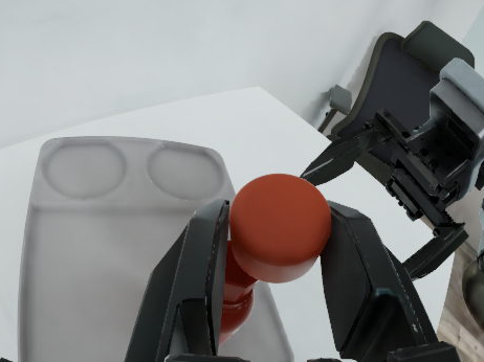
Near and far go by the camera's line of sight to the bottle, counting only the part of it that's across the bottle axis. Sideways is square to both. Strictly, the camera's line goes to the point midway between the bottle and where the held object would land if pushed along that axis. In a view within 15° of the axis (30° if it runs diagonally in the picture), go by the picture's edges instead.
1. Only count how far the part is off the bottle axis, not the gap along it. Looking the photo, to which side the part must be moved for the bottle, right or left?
Left
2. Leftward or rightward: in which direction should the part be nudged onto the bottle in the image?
Leftward
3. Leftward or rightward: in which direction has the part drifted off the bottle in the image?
Rightward
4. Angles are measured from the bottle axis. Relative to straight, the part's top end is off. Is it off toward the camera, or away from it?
toward
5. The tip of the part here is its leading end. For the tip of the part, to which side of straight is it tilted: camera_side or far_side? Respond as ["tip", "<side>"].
["tip", "far_side"]
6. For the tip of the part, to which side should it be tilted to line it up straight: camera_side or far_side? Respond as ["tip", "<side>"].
["tip", "camera_side"]
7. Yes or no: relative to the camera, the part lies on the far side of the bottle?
No
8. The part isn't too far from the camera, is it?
No, it isn't.
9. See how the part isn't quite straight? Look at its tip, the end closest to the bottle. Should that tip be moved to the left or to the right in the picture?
Left
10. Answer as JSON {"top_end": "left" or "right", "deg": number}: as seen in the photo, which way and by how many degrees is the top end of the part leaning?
{"top_end": "left", "deg": 11}
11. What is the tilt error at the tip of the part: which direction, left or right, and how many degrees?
Right, 11°
